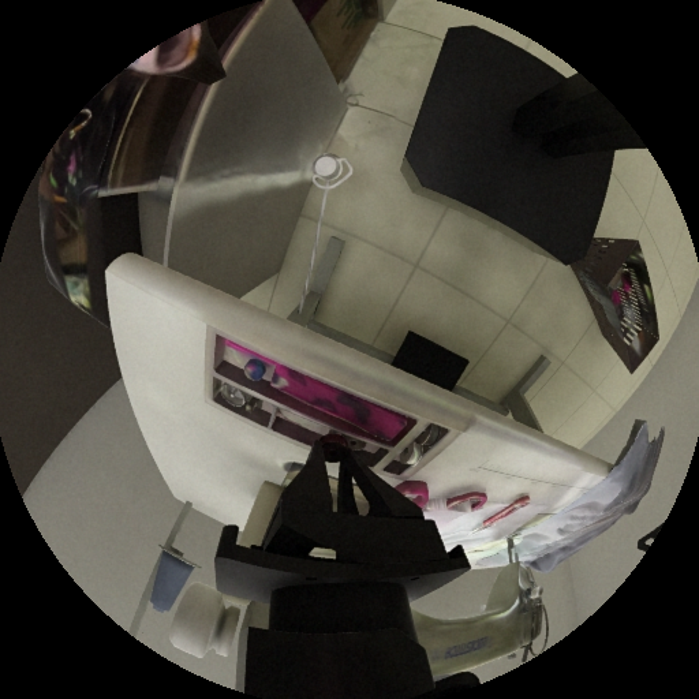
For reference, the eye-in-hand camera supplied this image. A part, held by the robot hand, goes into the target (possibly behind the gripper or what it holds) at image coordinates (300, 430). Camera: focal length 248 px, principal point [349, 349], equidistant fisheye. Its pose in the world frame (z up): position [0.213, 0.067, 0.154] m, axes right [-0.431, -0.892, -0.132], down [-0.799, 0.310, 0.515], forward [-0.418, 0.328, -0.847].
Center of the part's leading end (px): [332, 444]
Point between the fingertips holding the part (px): [330, 450]
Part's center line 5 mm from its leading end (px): [332, 449]
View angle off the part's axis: 45.3 deg
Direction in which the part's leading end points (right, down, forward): [-0.05, -0.40, 0.92]
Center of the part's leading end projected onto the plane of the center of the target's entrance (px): [335, 433]
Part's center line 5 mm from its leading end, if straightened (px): [331, 449]
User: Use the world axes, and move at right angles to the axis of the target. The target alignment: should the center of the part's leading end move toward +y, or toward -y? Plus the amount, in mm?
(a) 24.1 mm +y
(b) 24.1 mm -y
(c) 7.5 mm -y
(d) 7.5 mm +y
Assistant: a
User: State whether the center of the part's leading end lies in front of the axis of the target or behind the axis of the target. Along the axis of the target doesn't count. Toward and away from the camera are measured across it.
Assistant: In front
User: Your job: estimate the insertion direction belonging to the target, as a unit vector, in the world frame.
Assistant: [0.00, 0.00, -1.00]
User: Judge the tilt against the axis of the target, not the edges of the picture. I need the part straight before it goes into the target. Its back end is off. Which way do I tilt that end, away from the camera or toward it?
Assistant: Away from the camera.
